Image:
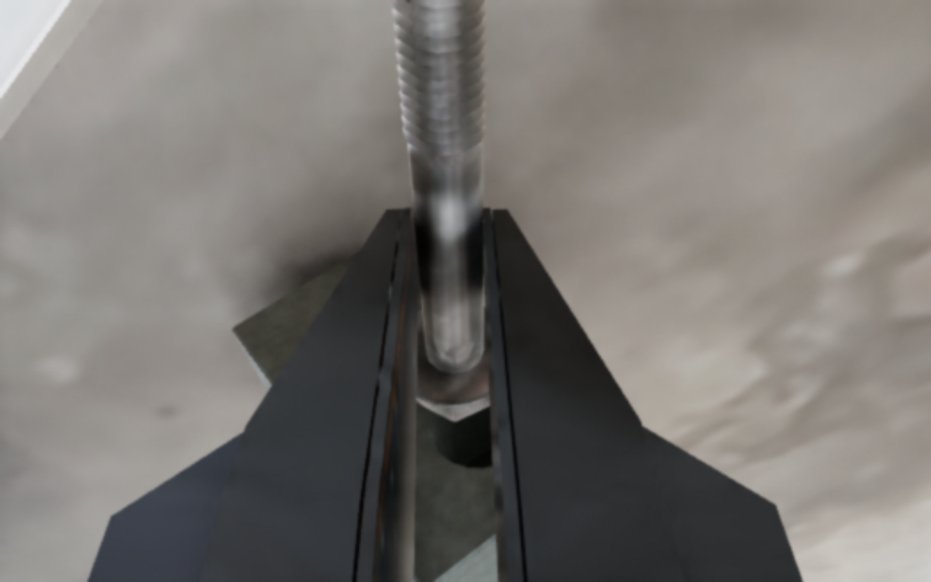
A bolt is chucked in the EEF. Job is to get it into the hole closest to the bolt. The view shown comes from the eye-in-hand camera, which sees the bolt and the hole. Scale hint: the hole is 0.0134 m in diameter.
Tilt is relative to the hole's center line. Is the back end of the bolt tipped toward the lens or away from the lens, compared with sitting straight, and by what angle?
Toward the lens, 5°
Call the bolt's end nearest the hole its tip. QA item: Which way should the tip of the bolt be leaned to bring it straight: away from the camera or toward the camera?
The tip should be leaned 5° toward the camera.
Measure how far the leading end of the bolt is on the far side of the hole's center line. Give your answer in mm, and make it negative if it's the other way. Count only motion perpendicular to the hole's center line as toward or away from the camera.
-9
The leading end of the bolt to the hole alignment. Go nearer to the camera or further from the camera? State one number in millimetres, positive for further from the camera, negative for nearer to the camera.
9
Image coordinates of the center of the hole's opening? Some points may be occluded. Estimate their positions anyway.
(483, 419)
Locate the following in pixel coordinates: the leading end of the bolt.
(456, 384)
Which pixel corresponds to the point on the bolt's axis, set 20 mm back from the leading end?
(452, 237)
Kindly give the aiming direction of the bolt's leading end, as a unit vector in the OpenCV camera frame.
[0.01, 0.67, 0.75]
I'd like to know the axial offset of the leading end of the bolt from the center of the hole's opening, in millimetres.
18
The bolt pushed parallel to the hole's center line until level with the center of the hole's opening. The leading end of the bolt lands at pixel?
(486, 482)
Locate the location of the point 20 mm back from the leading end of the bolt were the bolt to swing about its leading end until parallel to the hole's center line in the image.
(409, 233)
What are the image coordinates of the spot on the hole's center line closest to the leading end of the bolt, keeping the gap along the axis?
(454, 318)
